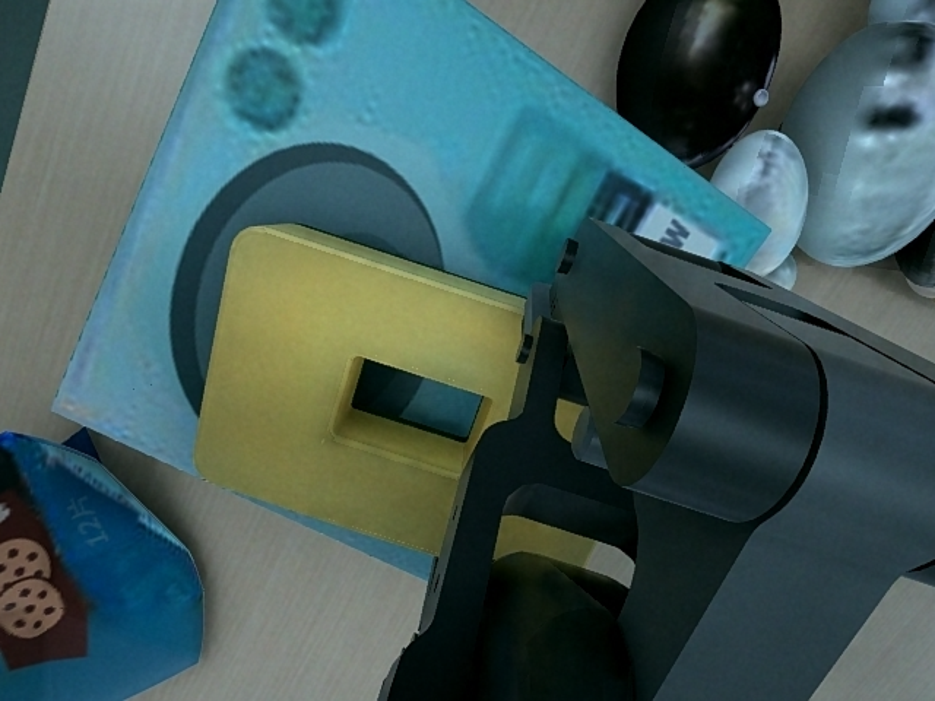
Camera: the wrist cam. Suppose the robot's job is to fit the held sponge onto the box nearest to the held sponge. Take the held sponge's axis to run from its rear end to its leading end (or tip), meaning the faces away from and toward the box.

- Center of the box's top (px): (407, 318)
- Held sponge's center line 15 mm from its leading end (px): (421, 411)
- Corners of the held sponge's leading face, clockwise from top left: (279, 212), (646, 335), (556, 544), (225, 441)
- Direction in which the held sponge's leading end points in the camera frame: [0.03, -0.27, 0.96]
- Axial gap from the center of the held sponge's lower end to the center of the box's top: 9.3 mm
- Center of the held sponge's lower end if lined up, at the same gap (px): (406, 327)
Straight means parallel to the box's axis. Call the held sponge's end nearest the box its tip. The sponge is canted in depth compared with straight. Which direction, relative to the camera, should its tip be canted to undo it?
Toward the camera
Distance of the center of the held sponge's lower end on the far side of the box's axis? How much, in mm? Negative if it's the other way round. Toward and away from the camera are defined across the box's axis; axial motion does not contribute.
17.8
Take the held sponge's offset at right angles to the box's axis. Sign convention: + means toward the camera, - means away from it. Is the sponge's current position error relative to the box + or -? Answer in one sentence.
The error is -.
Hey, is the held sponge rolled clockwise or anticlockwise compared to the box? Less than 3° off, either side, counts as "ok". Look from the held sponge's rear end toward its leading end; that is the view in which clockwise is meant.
Anticlockwise
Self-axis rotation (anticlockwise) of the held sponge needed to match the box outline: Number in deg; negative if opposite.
-12
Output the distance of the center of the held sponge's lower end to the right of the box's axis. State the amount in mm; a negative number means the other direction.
6.4
